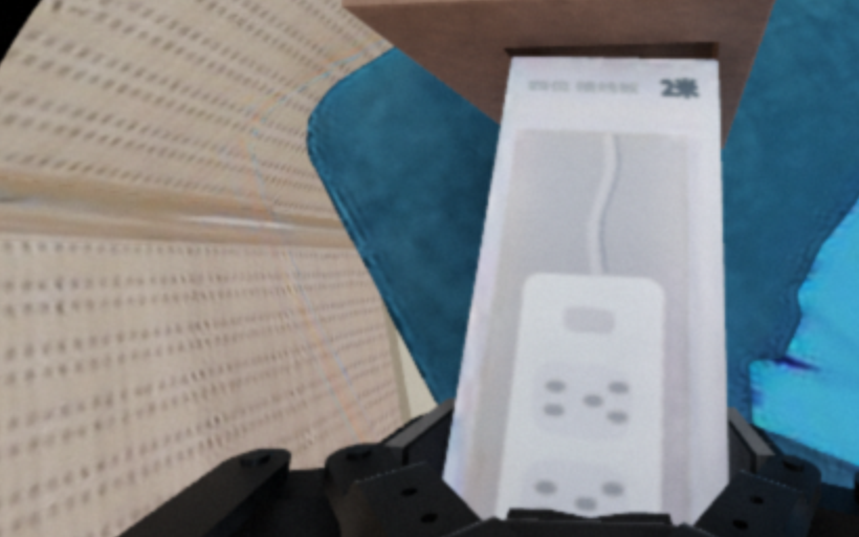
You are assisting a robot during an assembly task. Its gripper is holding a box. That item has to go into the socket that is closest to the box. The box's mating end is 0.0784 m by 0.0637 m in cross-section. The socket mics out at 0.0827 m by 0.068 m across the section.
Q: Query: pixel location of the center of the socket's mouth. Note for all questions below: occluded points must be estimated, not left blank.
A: (620, 83)
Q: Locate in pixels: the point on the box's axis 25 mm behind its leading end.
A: (614, 153)
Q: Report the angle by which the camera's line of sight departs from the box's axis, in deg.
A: 58
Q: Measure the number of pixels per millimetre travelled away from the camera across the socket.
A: 0.9
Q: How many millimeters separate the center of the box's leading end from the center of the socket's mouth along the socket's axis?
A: 9.5 mm
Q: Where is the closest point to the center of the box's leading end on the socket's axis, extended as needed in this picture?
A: (619, 103)
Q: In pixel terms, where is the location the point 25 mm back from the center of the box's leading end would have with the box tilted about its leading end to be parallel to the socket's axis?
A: (614, 156)
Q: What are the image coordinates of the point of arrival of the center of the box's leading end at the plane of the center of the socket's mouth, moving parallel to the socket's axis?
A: (619, 82)
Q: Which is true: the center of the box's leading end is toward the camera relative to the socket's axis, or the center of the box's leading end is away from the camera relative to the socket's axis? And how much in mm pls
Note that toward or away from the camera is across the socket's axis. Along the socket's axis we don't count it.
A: Unclear from this view: somewhere between 3.0 mm toward and 8.0 mm away. I'd look again from closer, or from another side.
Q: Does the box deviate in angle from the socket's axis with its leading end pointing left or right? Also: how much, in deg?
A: 1° right
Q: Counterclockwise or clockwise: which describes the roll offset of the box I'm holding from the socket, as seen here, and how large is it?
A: Clockwise, 5°.
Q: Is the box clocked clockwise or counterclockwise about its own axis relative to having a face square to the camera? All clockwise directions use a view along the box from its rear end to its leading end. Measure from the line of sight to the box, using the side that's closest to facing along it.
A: Counterclockwise
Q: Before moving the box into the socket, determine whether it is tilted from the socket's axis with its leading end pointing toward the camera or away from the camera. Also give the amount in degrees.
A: 11° away
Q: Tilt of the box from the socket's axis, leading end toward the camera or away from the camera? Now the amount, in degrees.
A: 11° away
